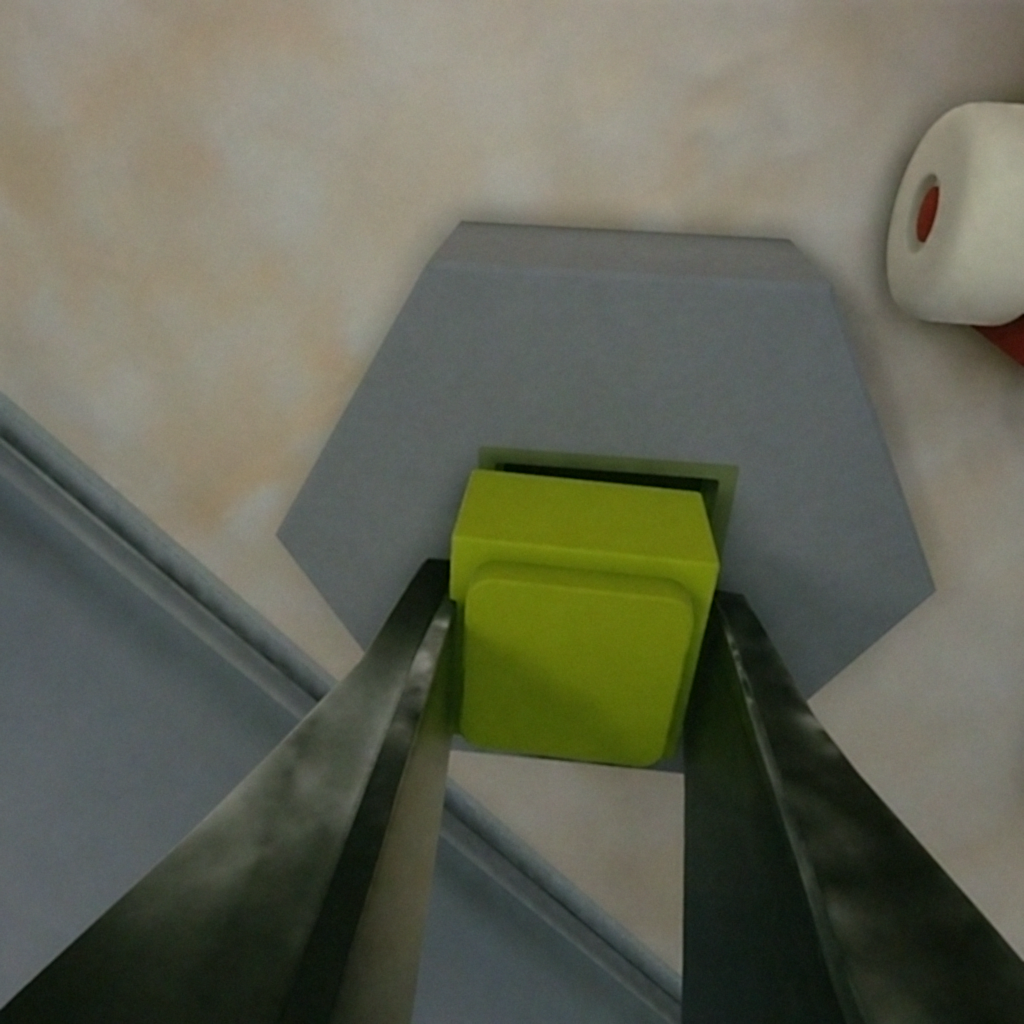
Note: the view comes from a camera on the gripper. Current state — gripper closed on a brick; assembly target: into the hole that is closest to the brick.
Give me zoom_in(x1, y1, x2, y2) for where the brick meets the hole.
zoom_in(340, 260, 890, 810)
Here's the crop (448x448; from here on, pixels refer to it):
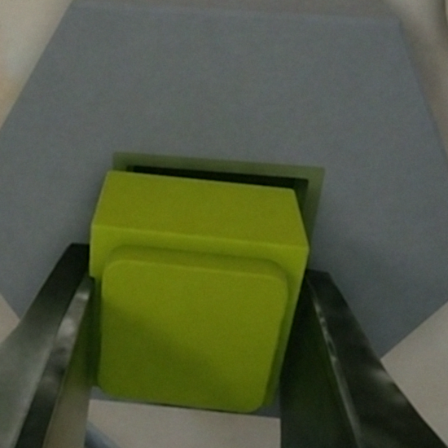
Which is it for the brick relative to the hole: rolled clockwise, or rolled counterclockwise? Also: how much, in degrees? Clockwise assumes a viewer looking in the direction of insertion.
Clockwise, 2°
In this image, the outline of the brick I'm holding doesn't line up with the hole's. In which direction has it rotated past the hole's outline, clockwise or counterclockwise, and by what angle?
Clockwise, 2°.
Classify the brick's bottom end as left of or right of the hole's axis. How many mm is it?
Left, 3.3 mm
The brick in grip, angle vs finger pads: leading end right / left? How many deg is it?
Right, 1°
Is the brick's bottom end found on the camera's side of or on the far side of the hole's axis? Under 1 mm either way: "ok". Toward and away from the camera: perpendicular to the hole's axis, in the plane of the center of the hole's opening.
Camera's side
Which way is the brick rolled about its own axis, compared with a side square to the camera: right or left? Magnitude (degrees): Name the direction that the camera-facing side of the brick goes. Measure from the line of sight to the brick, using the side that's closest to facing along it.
Right, 4°
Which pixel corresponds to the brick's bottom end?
(190, 256)
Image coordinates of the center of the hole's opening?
(208, 247)
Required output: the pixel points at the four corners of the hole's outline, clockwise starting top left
(126, 164), (309, 178), (282, 321), (122, 306)
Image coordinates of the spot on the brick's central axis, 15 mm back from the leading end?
(188, 307)
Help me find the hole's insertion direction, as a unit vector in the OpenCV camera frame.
[0.10, -0.50, 0.86]
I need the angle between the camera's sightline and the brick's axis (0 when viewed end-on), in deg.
33°
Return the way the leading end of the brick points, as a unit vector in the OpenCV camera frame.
[0.09, -0.47, 0.88]
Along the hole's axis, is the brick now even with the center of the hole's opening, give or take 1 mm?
No
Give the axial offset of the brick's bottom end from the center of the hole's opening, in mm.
5.7 mm
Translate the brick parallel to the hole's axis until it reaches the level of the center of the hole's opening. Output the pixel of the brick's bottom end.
(191, 239)
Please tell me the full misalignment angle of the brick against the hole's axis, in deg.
2°
